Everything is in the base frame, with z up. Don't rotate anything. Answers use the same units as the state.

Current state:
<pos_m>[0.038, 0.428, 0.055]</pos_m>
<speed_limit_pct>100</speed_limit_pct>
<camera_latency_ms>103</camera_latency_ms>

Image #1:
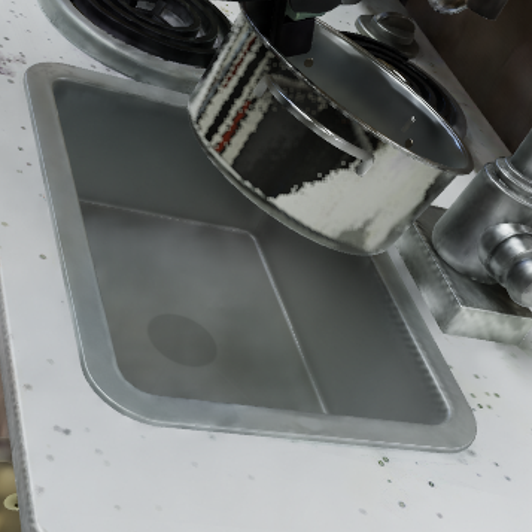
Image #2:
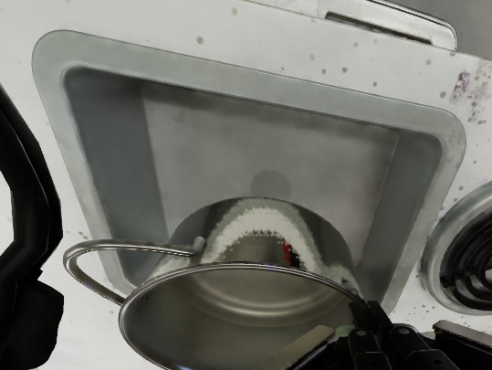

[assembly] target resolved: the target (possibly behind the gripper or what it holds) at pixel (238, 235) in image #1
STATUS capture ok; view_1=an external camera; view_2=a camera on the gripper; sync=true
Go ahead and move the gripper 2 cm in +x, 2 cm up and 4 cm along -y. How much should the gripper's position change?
[0.020, -0.040, 0.020]

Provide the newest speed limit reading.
100%
